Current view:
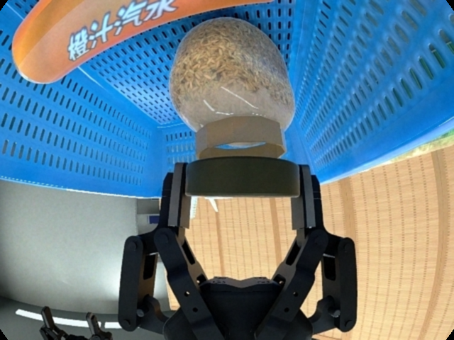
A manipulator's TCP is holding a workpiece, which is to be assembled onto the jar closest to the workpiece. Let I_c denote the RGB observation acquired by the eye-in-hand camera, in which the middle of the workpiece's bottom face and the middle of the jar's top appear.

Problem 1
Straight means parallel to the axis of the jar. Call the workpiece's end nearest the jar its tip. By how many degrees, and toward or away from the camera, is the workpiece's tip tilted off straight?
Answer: 2 degrees, toward the camera.
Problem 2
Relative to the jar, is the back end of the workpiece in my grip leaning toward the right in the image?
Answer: No
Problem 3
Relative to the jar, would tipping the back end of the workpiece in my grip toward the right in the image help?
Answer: Yes
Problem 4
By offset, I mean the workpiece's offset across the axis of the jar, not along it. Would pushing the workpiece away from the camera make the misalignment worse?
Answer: No
